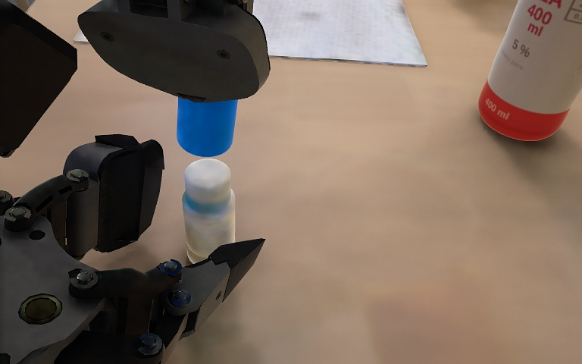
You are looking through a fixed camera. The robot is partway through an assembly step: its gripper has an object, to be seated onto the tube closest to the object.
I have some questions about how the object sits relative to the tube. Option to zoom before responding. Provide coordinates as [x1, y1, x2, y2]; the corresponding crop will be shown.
[140, 80, 280, 220]
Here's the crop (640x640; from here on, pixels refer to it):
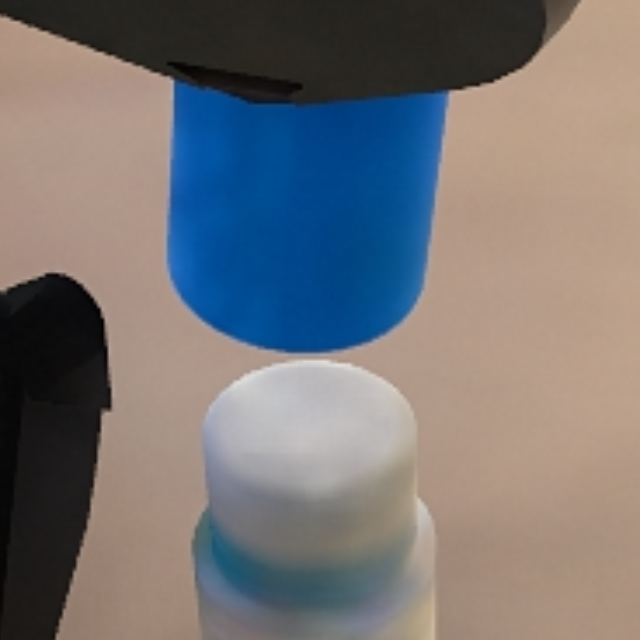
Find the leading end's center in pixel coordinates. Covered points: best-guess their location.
[297, 265]
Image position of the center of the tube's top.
[309, 423]
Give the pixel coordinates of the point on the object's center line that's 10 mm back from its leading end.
[304, 186]
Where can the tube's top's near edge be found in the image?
[313, 499]
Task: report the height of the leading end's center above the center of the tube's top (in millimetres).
21
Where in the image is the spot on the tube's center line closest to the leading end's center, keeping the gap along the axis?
[302, 267]
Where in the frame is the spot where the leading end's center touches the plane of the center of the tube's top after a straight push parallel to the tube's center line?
[304, 421]
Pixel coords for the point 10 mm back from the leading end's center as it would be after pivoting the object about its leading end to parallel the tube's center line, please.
[293, 182]
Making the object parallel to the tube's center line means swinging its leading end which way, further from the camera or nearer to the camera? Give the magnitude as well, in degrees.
3 degrees nearer
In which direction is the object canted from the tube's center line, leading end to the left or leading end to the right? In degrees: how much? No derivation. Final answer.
6 degrees left
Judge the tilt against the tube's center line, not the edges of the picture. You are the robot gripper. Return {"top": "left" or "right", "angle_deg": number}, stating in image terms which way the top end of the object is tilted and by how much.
{"top": "right", "angle_deg": 6}
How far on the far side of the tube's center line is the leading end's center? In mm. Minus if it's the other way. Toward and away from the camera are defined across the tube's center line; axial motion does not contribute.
0
